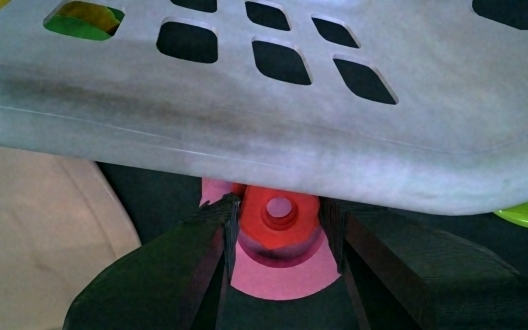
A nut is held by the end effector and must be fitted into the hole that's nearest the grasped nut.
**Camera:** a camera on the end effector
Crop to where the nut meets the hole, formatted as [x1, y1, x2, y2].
[150, 60, 420, 330]
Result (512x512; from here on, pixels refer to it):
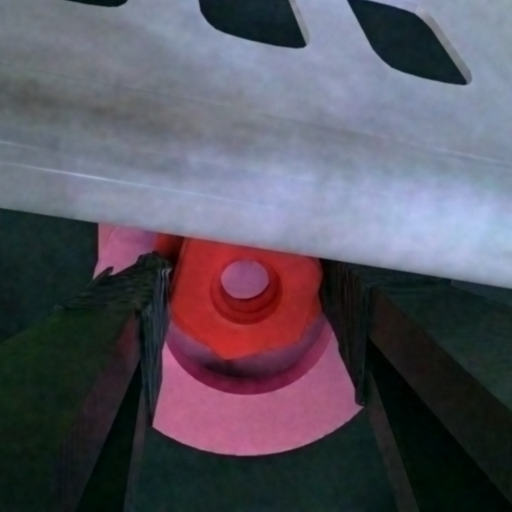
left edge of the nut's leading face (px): (152, 276)
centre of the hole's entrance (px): (248, 315)
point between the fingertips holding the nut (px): (244, 260)
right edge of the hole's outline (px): (335, 305)
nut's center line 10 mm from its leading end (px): (245, 285)
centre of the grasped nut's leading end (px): (243, 266)

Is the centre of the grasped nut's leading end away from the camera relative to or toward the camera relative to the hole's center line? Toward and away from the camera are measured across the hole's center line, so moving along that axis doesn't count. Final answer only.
toward

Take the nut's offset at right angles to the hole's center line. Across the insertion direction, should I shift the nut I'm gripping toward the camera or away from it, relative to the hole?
I should shift it away from the camera.
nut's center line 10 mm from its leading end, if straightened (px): (245, 284)
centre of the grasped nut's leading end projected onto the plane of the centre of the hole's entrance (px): (241, 253)
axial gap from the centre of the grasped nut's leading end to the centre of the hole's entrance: 8.2 mm
